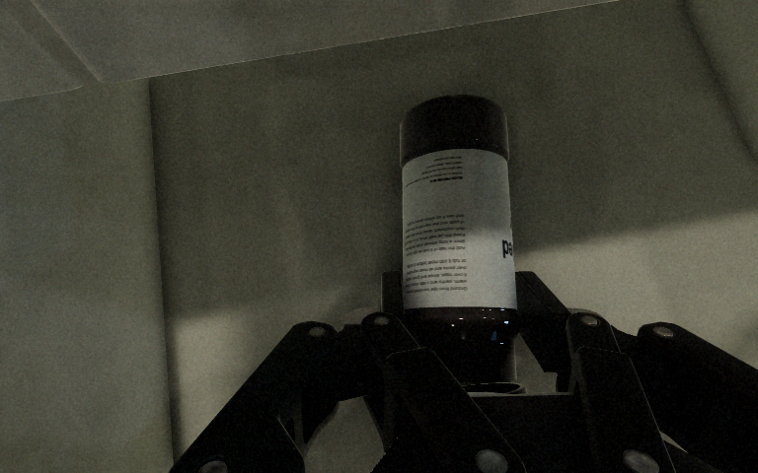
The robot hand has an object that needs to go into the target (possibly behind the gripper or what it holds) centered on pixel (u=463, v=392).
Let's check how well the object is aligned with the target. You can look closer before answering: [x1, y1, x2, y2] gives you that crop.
[160, 0, 620, 460]
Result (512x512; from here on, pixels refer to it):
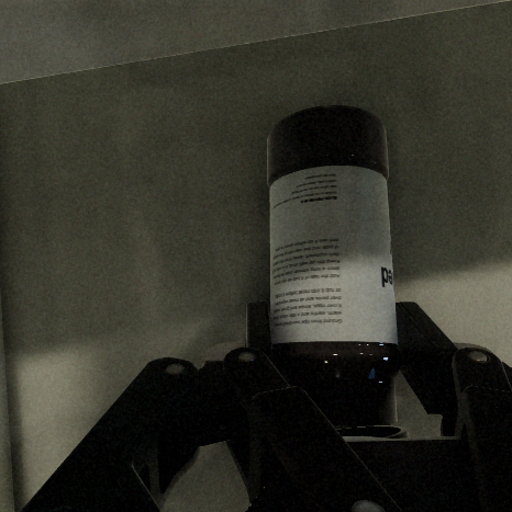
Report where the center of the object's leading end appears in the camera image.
(335, 419)
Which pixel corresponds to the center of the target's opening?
(337, 436)
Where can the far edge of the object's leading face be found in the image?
(334, 414)
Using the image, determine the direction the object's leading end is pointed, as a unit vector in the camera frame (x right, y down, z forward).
[-0.01, 0.97, -0.23]
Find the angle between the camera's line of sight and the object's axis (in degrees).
85 deg
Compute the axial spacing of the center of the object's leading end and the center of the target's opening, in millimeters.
5.2 mm
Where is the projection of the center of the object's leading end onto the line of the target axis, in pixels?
(334, 420)
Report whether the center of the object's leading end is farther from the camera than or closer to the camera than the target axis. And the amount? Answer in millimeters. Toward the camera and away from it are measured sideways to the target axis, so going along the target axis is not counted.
Can't tell exactly from this view: probably between 4.0 mm closer and 8.0 mm farther. I'd look again from closer, or from another side.
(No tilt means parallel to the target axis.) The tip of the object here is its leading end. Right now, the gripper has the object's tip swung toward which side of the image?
Left
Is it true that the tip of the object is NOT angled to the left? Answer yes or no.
no
